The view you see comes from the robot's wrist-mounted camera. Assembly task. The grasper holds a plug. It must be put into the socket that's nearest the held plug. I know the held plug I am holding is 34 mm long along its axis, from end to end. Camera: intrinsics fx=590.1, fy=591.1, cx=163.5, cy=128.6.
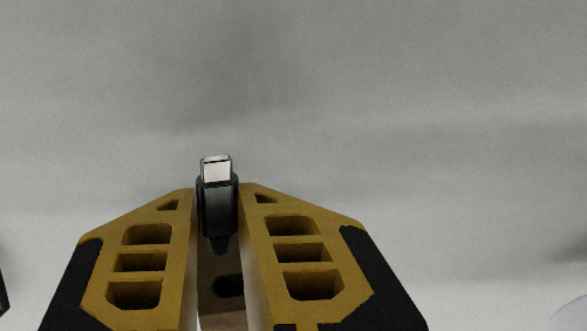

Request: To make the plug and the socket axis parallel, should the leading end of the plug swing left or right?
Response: right
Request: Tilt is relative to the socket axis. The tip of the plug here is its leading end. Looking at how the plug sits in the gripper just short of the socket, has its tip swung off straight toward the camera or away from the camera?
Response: Its tip has swung 16° toward the camera.
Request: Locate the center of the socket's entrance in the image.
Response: (232, 285)
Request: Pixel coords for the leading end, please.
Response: (219, 249)
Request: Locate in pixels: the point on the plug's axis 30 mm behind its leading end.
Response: (216, 170)
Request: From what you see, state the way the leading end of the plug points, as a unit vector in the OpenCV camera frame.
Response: [0.08, 0.80, 0.60]
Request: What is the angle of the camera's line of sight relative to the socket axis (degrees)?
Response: 22°
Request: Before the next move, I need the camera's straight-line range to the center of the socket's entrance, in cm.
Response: 20.0 cm
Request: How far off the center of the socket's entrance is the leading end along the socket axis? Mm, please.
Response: 28 mm
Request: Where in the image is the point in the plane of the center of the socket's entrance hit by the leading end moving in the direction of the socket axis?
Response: (223, 287)
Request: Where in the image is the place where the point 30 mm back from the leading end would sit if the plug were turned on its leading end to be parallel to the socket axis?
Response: (214, 196)
